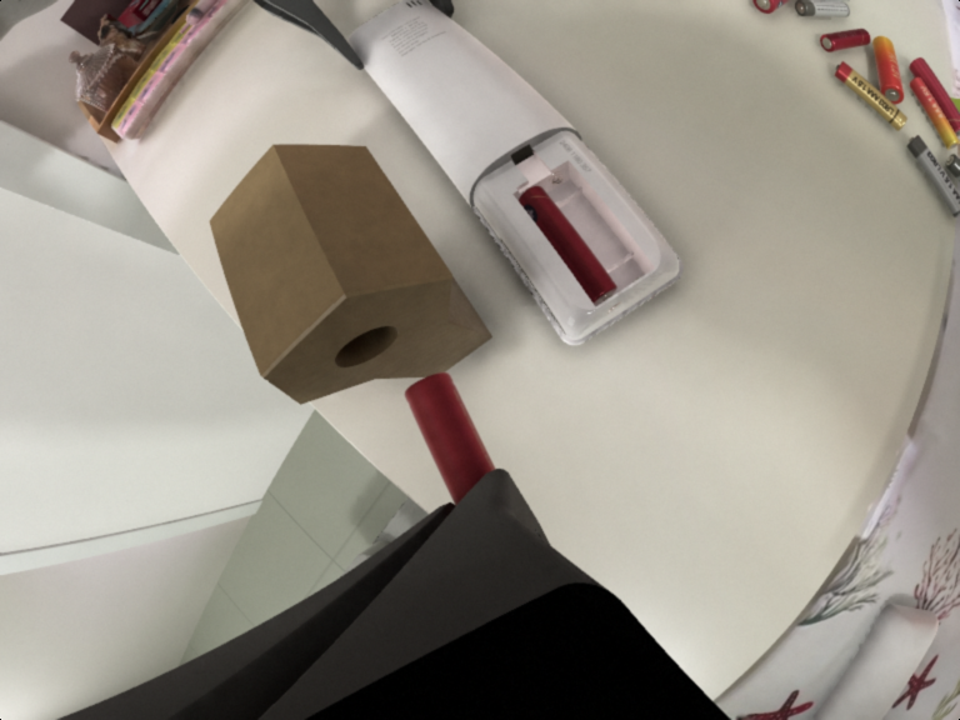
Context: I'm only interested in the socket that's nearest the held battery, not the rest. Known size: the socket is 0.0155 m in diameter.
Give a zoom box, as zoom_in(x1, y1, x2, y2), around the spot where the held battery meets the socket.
zoom_in(180, 210, 510, 540)
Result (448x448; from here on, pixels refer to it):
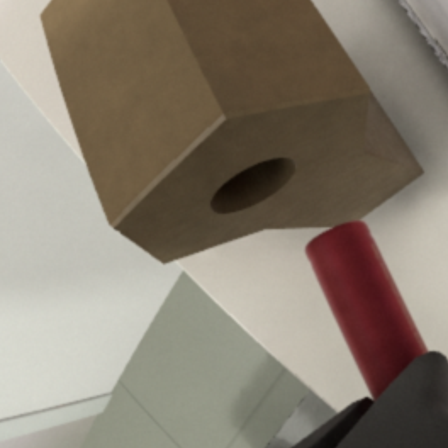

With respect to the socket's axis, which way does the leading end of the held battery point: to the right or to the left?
Right

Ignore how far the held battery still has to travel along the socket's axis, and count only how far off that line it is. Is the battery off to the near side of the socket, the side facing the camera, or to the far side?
near

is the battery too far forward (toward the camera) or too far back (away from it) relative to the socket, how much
too far forward, 2.3 mm

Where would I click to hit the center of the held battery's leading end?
[333, 233]

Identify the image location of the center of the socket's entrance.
[253, 186]

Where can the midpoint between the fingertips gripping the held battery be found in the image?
[417, 412]

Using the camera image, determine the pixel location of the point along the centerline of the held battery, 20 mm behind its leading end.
[391, 356]

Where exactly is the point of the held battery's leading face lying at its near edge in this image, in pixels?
[330, 224]

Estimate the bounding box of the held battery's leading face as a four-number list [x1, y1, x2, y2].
[301, 216, 364, 248]

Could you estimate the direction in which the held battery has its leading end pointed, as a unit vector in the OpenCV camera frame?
[-0.43, -0.87, 0.22]

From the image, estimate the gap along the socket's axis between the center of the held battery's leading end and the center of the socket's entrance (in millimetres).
13.5 mm

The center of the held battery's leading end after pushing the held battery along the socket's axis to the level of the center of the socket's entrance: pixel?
[290, 159]
